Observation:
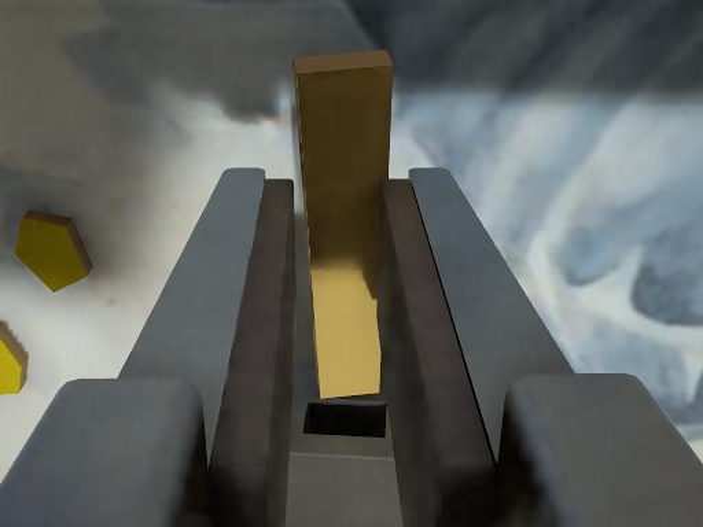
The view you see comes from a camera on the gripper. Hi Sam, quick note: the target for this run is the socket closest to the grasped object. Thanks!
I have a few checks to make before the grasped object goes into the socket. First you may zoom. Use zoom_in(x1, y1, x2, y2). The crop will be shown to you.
zoom_in(180, 180, 480, 480)
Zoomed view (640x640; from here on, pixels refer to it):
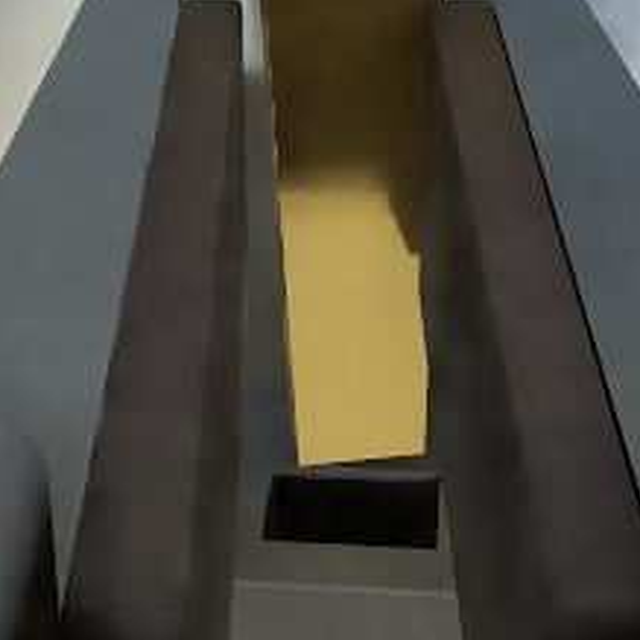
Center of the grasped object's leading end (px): (357, 440)
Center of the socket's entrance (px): (352, 505)
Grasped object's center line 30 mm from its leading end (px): (352, 40)
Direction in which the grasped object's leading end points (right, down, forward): [0.01, 0.78, 0.62]
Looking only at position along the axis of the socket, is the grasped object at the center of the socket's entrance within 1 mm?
Yes
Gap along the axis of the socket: 0.6 mm
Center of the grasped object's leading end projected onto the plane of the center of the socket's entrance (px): (357, 446)
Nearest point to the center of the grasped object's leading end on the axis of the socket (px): (352, 500)
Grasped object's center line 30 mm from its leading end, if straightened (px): (347, 93)
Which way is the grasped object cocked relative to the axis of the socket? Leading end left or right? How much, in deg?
Left, 1°
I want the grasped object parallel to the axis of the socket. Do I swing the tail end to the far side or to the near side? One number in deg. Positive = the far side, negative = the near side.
-8
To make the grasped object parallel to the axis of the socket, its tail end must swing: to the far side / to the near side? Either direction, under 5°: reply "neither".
Near side
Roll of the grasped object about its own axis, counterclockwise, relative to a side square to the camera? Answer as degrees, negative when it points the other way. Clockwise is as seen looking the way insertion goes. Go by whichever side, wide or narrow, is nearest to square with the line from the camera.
9
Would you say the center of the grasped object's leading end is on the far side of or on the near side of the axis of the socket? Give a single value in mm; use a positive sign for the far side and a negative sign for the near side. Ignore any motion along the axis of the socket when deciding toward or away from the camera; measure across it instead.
4.4
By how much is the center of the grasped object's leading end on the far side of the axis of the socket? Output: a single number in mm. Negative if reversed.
4.4
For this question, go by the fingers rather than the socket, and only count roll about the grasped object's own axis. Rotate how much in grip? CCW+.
-8°
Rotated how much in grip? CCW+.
+8°
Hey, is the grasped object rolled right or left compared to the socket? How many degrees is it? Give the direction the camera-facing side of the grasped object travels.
Right, 14°
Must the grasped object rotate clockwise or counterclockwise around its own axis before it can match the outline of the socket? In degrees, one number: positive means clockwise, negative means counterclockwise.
14
